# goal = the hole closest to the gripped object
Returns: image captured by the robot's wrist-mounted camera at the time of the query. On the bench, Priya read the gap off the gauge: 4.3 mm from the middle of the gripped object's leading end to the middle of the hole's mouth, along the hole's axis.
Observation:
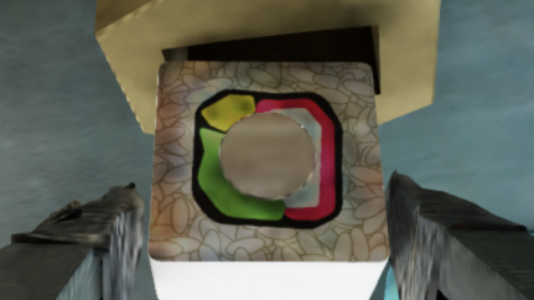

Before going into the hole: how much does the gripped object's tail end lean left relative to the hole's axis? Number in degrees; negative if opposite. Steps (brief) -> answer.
Leading end at [263, 92]
30 mm back along its center line: [265, 247]
If it were straight, that would be at [270, 245]
The difference has a component of 4.6 px left
At about 6.05 px/mm, that's 4.6 / 6.05 = 0.8 mm
Its tail end leans asin(0.8 / 30) = 2° that way, so its leading end points right
=> 2

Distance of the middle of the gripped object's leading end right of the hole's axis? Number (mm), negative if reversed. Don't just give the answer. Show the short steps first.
Leading end at [263, 92], hole at [275, 72]
Gap along the axis ≈ 4.3 mm
Pushed straight in, it lands at [262, 73]
Its miss has a component of 13.5 px left
Scale that way ≈ 5.36 px/mm
Offset = 13.5 / 5.36 = 2.5 mm
=> -2.5

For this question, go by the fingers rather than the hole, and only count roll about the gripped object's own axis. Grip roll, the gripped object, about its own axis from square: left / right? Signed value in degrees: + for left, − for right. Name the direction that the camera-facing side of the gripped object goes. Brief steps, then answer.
Across its leading end, its midline runs from [162, 91] to [363, 93]
Square in the fingers, that would run from [162, 91] to [362, 94]
So it's rolled about 1° left
=> 1

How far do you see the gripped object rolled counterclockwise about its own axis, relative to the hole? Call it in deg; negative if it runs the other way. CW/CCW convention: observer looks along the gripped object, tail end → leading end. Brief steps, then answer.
Across its leading end, its midline runs from [162, 91] to [363, 93]
Matched to the hole, that would run from [165, 100] to [364, 84]
So it's rolled about 10° clockwise
=> -10

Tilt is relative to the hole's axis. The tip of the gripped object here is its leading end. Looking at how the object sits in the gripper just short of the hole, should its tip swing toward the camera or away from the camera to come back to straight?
Its tip should swing 2° away from the camera.

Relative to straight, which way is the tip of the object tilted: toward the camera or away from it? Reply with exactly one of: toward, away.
toward

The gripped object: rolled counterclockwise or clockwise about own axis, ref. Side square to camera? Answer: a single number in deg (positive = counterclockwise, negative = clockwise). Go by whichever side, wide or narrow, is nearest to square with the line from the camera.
-3
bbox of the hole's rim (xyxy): [160, 23, 380, 115]
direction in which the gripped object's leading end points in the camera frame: [0.00, -0.86, 0.52]
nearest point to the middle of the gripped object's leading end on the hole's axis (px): [276, 92]
